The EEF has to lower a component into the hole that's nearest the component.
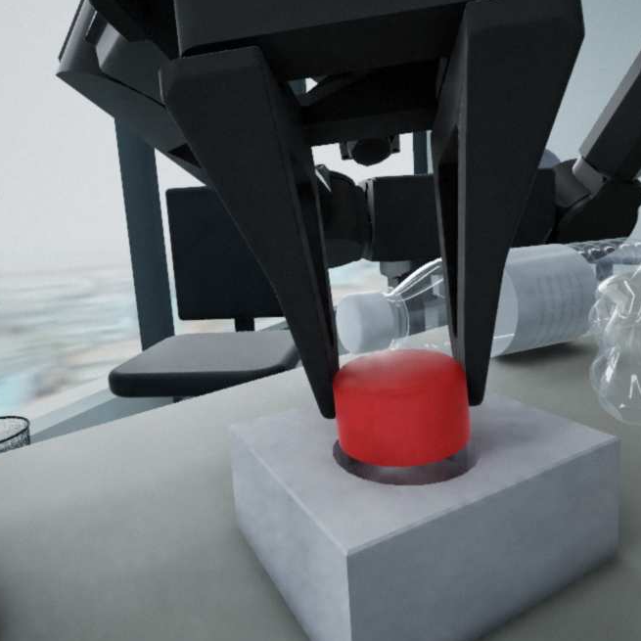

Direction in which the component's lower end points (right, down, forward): [0.12, 0.98, 0.17]
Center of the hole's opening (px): (405, 447)
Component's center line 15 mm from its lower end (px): (397, 370)
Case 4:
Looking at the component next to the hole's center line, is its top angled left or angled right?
Left
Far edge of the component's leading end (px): (402, 406)
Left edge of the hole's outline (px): (332, 447)
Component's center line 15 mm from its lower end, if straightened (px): (401, 370)
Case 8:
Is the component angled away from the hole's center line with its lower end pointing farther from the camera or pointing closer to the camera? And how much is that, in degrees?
Farther, 2 deg
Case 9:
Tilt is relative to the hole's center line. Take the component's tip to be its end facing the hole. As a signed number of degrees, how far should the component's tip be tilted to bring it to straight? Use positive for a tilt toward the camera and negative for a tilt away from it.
+2°
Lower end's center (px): (403, 432)
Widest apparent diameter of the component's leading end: 133 px
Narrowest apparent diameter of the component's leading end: 61 px
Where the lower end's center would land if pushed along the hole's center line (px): (404, 446)
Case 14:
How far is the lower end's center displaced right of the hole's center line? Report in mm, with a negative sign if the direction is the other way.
0
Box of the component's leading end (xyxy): [338, 406, 471, 467]
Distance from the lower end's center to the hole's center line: 1 mm
